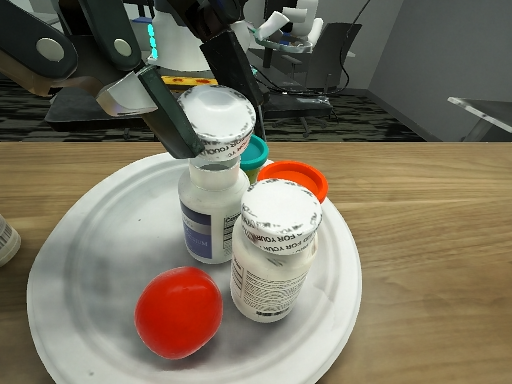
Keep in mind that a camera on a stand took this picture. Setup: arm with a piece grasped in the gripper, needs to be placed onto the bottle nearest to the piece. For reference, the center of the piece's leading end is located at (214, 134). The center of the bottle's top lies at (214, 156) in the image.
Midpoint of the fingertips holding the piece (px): (222, 131)
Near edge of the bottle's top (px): (214, 172)
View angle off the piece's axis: 41.3°
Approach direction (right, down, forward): [-0.11, 0.74, 0.66]
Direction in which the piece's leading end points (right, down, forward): [-0.21, 0.46, 0.86]
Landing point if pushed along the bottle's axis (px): (214, 156)
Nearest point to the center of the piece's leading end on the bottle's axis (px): (214, 134)
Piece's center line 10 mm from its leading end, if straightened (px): (214, 117)

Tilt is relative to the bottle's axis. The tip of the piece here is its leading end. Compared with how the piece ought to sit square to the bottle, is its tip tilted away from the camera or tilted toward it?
Away from the camera

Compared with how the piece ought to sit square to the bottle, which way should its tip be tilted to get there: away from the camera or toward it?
Toward it
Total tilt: 20.5°
